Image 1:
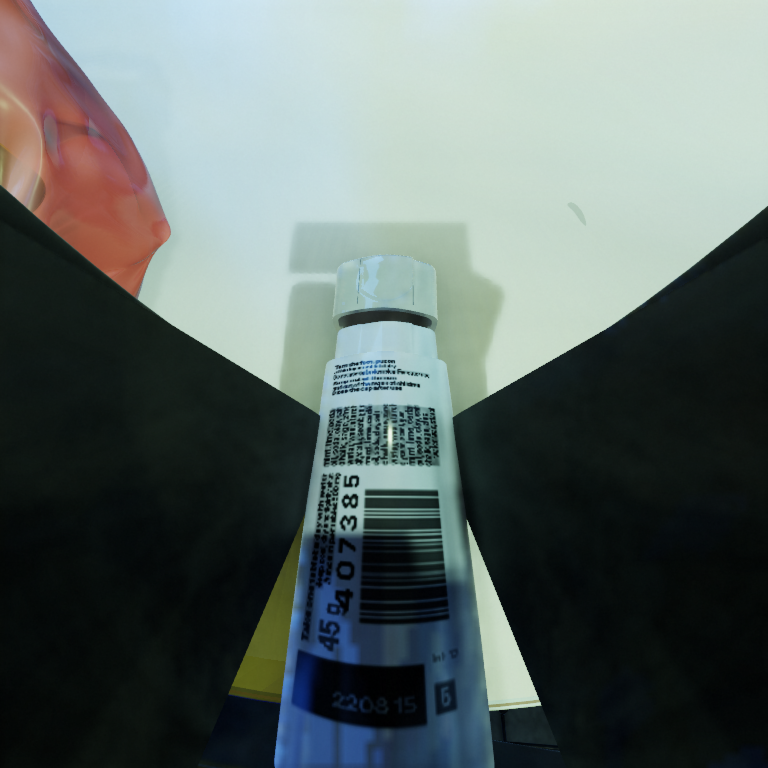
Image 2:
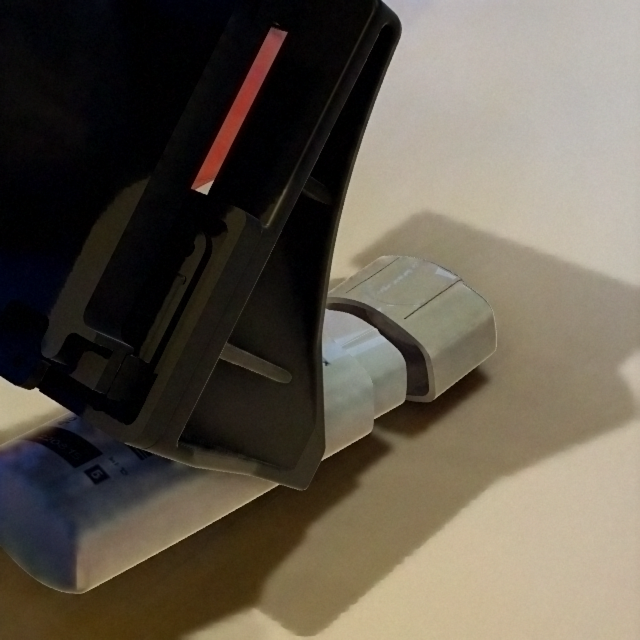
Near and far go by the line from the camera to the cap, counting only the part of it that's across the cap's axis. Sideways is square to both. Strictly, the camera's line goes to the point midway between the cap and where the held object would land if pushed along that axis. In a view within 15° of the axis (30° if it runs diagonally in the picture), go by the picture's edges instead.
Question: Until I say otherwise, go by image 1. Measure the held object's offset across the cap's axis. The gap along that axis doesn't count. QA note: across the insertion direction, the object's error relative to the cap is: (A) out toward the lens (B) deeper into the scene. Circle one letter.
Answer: A

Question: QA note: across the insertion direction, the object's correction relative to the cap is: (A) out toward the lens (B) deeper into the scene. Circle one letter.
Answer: B

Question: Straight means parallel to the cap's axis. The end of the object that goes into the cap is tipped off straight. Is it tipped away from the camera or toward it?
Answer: away

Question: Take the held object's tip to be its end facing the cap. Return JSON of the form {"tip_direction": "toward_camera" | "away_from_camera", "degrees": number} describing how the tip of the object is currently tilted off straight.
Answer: {"tip_direction": "away_from_camera", "degrees": 11}

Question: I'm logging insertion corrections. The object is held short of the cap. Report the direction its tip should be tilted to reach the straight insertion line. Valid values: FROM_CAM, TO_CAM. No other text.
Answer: TO_CAM

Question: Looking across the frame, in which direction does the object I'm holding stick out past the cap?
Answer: To the right.
